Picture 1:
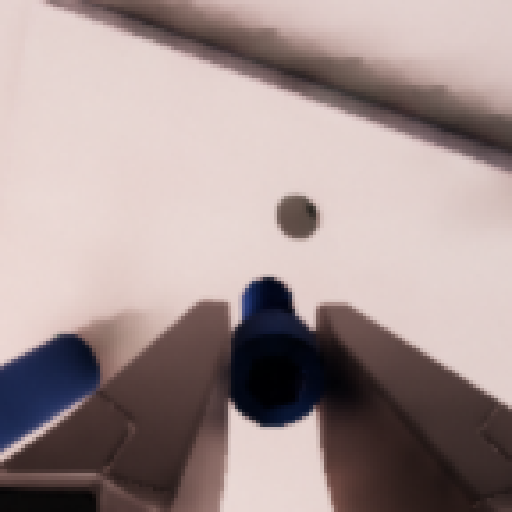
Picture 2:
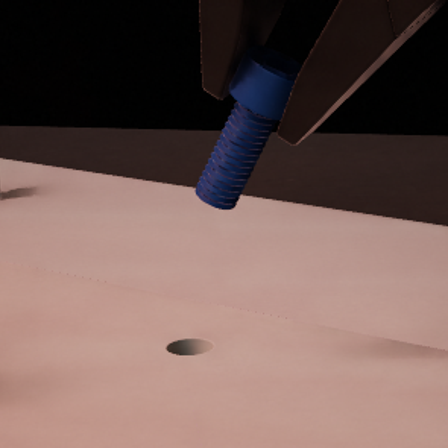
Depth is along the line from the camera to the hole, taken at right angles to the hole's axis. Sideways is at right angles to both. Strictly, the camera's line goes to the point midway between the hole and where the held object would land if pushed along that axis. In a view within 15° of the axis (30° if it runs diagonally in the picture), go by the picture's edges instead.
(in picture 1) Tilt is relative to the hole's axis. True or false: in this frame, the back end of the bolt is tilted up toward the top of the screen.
False
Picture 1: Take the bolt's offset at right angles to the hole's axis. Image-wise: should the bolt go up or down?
Up
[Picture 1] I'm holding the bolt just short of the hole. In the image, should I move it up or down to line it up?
up
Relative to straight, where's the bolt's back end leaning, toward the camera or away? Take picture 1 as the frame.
It's leaning toward the camera.
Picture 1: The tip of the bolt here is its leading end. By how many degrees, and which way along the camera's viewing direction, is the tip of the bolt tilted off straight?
23° away from the camera
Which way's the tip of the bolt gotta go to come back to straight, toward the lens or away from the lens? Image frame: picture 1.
Toward
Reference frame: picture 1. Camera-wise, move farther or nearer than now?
Farther
